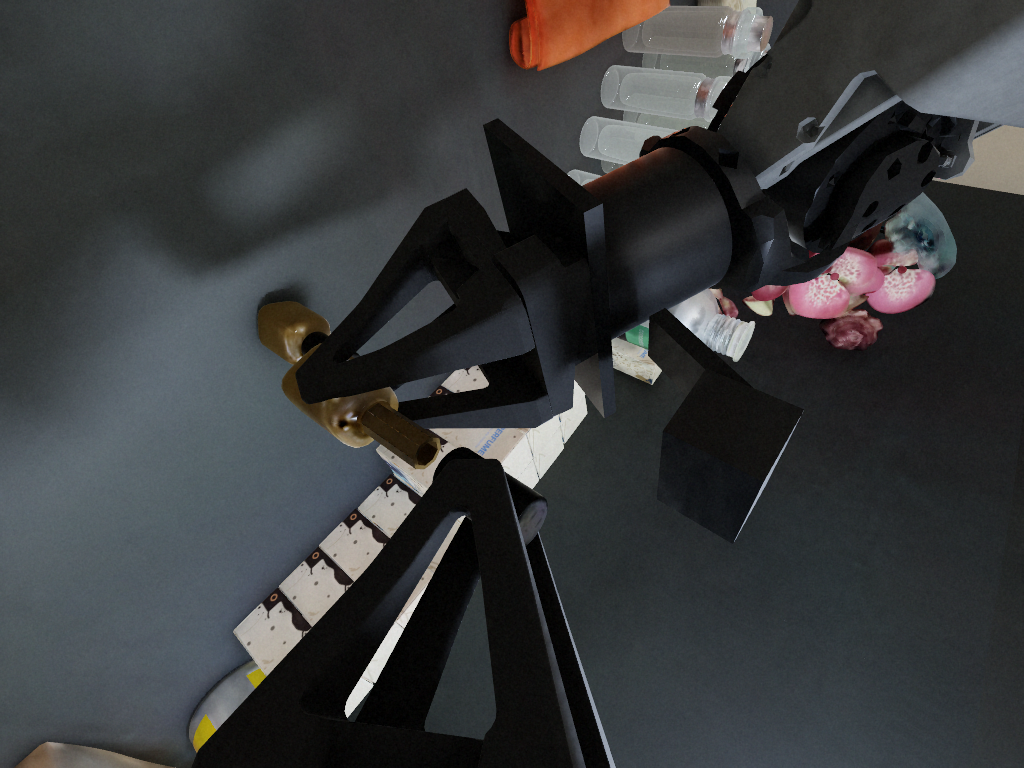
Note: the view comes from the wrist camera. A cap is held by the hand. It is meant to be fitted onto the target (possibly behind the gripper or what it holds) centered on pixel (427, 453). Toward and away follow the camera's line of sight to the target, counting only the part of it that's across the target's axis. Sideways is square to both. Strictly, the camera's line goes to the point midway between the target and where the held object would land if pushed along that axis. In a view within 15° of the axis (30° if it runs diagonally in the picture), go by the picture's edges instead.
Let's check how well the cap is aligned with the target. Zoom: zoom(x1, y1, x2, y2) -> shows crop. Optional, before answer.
zoom(330, 380, 540, 590)
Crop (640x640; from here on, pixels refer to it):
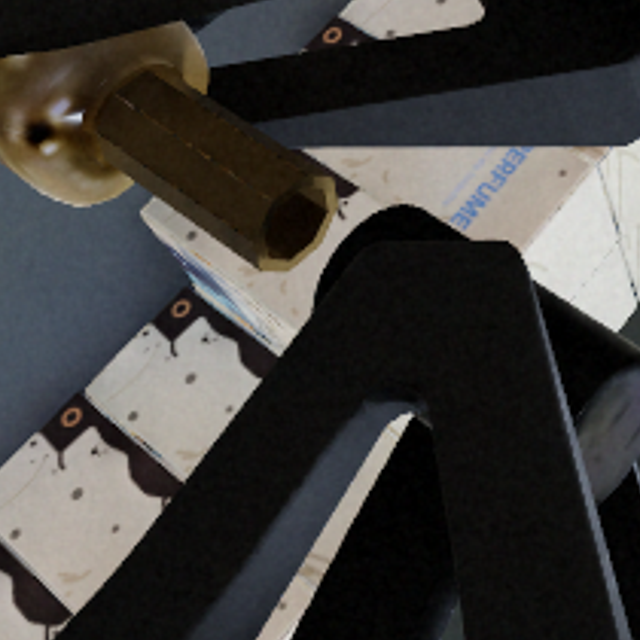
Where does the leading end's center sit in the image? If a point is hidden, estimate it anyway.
[370, 275]
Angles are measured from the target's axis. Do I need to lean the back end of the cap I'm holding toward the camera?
No.
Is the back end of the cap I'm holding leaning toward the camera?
Yes.
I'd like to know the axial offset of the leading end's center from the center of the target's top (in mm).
14.6 mm
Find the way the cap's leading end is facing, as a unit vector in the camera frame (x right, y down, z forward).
[-0.75, -0.38, 0.54]
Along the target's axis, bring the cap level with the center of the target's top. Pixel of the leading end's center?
[266, 203]
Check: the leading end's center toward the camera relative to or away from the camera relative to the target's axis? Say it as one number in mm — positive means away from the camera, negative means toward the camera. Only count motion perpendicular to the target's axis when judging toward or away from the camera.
-6.7
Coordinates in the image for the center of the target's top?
[297, 224]
